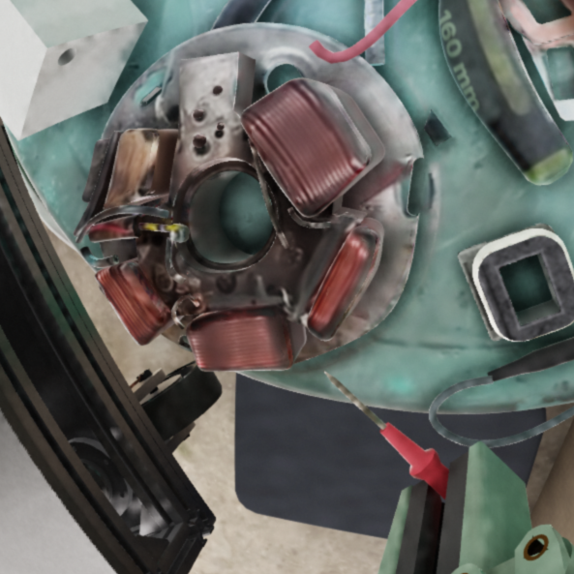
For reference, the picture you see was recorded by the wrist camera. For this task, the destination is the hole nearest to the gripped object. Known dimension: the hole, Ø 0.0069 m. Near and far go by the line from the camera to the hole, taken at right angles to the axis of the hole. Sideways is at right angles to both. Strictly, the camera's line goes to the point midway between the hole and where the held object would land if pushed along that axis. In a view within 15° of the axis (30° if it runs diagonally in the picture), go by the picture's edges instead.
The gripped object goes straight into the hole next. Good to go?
Not yet. Swing the gripped object's back end 5° left, pivoting on its leading end. Move the gripped object 2.5 mm right and 6.9 mm farther from the camera. Then push it straight in.
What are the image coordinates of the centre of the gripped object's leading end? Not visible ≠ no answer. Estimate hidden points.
(323, 370)
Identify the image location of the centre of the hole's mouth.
(67, 56)
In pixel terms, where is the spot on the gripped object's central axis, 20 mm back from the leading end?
(374, 418)
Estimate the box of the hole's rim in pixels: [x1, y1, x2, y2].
[57, 48, 76, 65]
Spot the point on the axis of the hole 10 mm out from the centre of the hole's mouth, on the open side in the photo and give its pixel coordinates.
(83, 76)
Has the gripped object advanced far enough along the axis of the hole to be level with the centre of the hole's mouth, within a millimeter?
No
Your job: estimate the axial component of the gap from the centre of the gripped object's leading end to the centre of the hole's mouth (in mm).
126.5
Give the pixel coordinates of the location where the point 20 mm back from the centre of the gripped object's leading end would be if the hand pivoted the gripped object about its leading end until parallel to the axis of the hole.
(370, 422)
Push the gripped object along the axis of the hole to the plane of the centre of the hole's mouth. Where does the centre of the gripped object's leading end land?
(53, 53)
